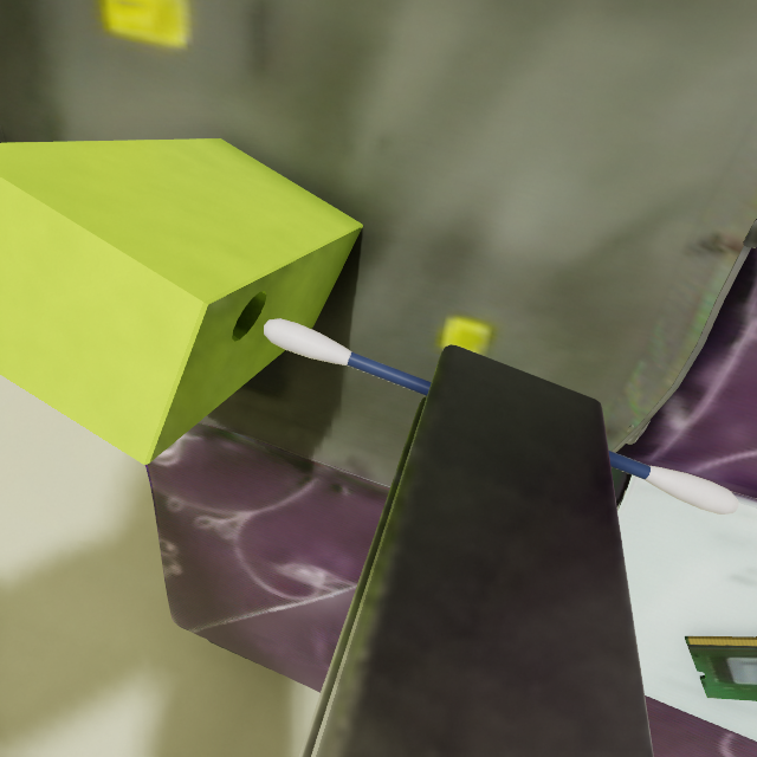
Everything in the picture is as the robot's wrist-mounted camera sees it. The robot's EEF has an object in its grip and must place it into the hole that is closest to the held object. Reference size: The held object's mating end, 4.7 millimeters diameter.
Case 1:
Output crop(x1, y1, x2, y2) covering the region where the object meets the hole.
crop(130, 220, 430, 520)
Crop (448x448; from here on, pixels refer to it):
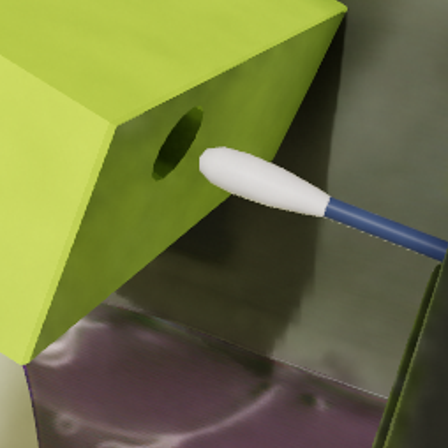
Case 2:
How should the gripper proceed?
Tilt the object's back end 11 degrees toward the bottom of the picture, pivoting on its leading end. Move the object 5.5 mm to the far side. Then slide it straight in.
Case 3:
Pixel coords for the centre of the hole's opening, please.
(178, 143)
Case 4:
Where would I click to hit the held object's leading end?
(199, 157)
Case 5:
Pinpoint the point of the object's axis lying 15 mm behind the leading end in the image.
(327, 206)
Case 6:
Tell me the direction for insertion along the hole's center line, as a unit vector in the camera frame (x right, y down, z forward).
[-0.85, -0.52, 0.03]
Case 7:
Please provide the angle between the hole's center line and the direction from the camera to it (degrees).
74
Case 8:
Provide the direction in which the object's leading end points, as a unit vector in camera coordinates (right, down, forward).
[-0.93, -0.36, 0.03]
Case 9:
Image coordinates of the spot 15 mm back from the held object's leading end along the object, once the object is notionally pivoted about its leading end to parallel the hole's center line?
(316, 229)
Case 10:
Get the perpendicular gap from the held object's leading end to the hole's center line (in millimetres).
5.5
